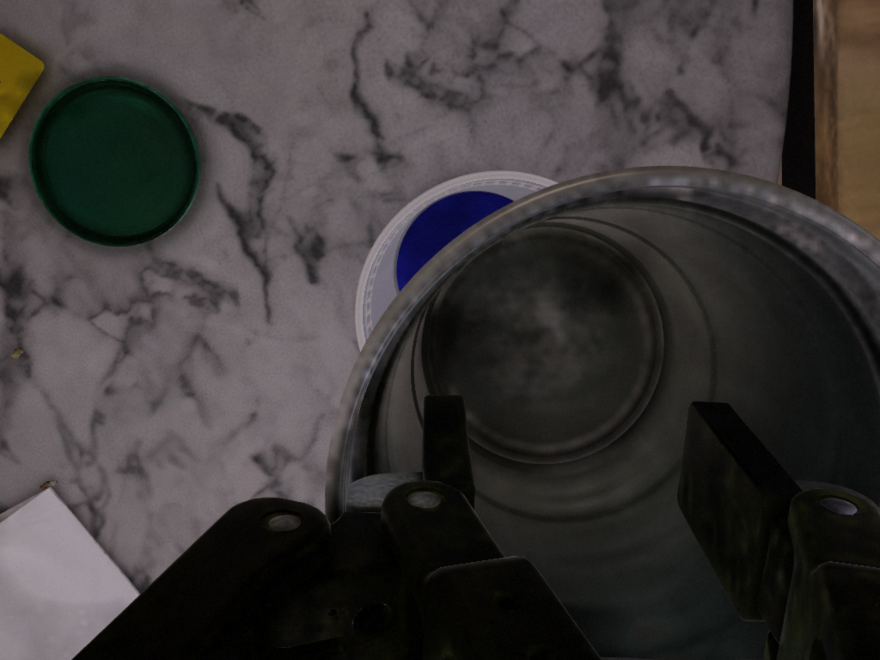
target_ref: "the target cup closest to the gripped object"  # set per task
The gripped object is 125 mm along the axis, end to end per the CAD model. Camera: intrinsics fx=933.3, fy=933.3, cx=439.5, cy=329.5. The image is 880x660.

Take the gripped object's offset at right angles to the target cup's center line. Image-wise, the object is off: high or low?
High
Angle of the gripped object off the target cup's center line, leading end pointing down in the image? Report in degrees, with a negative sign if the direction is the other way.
1
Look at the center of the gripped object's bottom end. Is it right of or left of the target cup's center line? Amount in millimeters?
0.7 mm left
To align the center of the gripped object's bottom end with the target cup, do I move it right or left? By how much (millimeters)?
0.7 mm right
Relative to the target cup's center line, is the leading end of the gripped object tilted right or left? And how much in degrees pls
1° right
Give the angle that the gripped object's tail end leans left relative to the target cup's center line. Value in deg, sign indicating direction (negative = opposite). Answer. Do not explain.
1
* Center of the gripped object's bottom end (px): (544, 345)
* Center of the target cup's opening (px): (499, 317)
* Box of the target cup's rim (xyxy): [363, 179, 634, 447]
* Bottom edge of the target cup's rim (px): (497, 448)
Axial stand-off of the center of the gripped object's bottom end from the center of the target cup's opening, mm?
Unclear from nearly end-on: about 98 to 136 mm. A look from the side would help.
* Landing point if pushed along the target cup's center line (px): (498, 278)
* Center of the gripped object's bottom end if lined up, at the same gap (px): (546, 401)
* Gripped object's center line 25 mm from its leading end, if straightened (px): (560, 367)
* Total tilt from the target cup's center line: 2°
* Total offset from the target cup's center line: 16.0 mm
